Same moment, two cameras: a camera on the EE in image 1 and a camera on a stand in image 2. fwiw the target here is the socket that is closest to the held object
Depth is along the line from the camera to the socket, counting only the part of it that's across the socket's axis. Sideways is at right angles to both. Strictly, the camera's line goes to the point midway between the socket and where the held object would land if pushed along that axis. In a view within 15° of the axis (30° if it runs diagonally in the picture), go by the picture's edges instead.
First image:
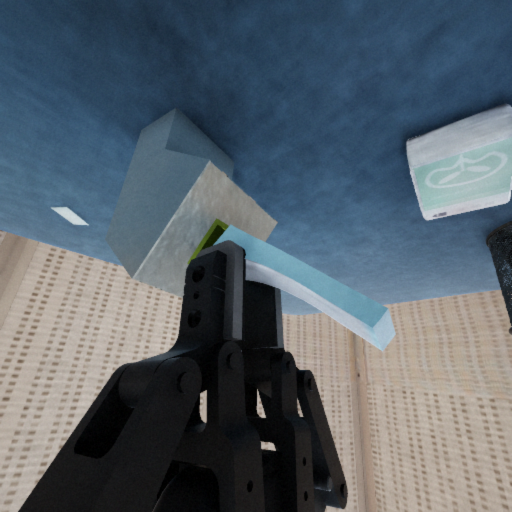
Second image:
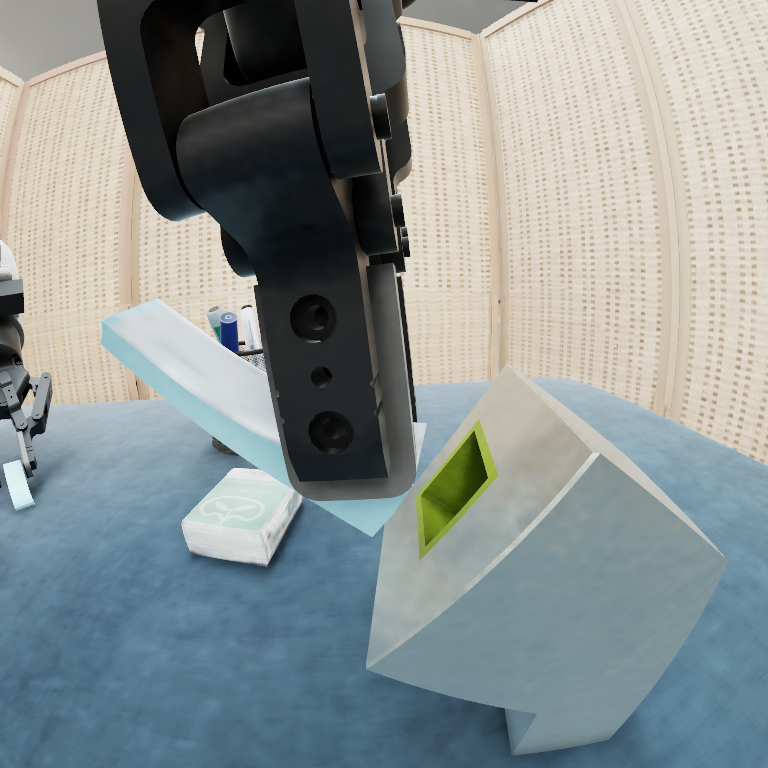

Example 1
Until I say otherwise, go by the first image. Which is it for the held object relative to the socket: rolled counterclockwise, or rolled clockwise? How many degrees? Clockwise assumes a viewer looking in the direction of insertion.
Clockwise, 14°
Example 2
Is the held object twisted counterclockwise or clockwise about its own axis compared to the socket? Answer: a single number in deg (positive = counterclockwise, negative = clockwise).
-14
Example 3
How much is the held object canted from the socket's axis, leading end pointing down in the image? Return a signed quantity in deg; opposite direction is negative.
+1
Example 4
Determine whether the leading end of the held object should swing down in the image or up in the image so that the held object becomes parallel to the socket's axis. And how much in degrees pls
Up, 1°
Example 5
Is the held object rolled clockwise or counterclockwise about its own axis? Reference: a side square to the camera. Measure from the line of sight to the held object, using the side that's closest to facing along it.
Clockwise
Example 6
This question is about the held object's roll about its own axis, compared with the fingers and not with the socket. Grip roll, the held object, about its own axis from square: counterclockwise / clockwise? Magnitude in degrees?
Clockwise, 16°
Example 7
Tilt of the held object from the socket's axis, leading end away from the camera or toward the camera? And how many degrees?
Toward, 1°
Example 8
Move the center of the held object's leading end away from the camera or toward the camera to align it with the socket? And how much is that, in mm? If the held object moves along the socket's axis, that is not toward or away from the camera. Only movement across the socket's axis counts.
Away, 6.5 mm
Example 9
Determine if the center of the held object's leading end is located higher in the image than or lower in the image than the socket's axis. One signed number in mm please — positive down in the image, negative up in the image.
-2.3
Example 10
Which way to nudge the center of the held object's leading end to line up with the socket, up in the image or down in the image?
Down
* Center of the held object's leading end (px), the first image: [228, 250]
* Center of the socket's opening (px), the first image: [222, 251]
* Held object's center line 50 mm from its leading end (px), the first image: [310, 299]
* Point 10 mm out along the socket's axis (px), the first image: [232, 259]
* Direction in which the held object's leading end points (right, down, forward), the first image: [-0.63, -0.35, 0.70]
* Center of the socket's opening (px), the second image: [449, 487]
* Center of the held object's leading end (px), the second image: [401, 485]
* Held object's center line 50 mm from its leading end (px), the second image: [205, 363]
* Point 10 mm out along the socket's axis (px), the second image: [415, 467]
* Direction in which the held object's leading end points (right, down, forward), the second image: [0.85, 0.52, 0.07]
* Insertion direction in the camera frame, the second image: [0.84, 0.54, 0.09]
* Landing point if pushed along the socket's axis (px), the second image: [445, 510]
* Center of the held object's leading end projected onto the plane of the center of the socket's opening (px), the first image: [216, 242]
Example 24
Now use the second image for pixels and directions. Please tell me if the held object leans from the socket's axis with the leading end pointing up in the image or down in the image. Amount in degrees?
Up, 1°
